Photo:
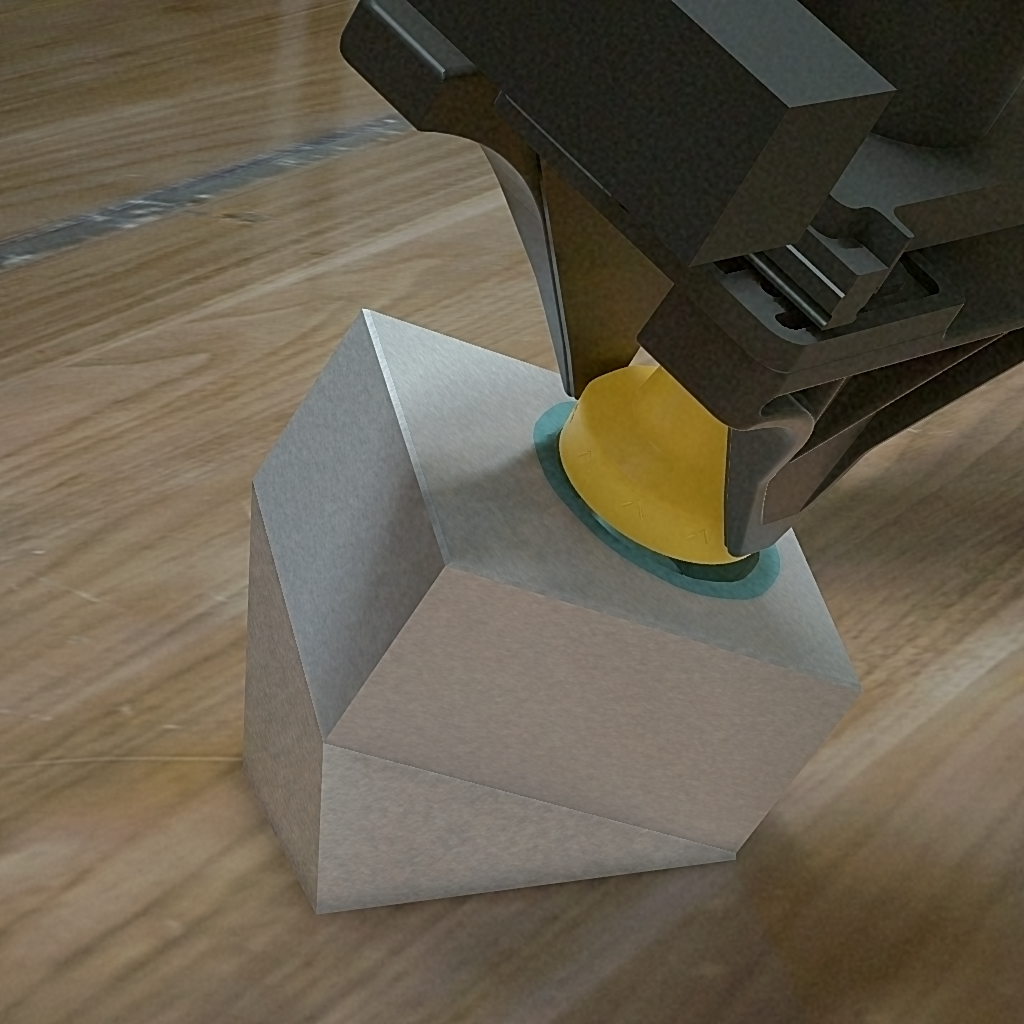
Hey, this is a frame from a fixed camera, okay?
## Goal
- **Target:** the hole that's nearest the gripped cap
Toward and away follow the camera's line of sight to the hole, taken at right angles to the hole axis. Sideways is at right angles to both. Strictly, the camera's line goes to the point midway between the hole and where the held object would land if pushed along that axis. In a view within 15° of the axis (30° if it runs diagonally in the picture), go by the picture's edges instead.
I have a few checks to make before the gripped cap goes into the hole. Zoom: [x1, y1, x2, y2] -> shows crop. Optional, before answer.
[420, 290, 800, 670]
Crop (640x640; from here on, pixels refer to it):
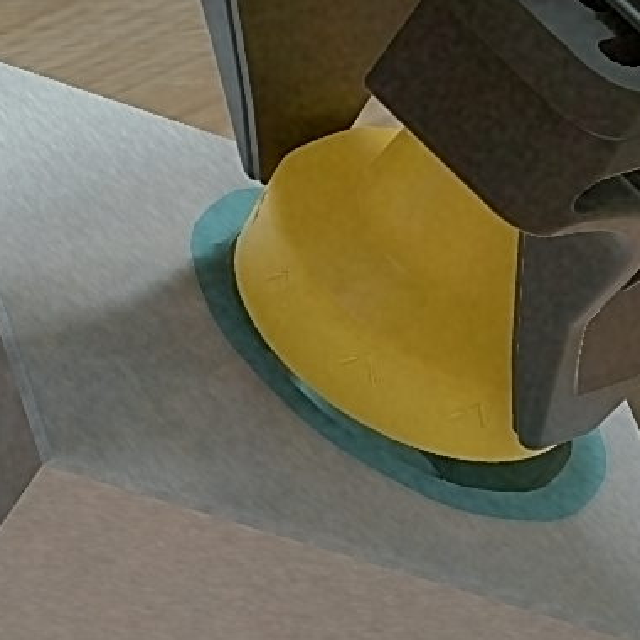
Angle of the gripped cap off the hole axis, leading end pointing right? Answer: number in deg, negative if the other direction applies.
4
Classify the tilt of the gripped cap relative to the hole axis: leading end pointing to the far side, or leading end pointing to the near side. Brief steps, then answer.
If it were straight, the gripped cap would be seen about 63° from end-on
It's seen about 56° from end-on
Its tail end leans 63 - 56 = 7° to the near side, so its leading end points to the far side
So: Far side
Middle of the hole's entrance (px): [400, 351]
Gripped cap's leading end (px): [409, 325]
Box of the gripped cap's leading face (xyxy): [235, 192, 583, 462]
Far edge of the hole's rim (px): [452, 279]
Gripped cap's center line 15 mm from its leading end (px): [472, 221]
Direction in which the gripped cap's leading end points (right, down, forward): [-0.40, 0.71, 0.58]
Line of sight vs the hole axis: 63 degrees
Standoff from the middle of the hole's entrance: 3.2 mm
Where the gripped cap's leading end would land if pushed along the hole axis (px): [393, 347]
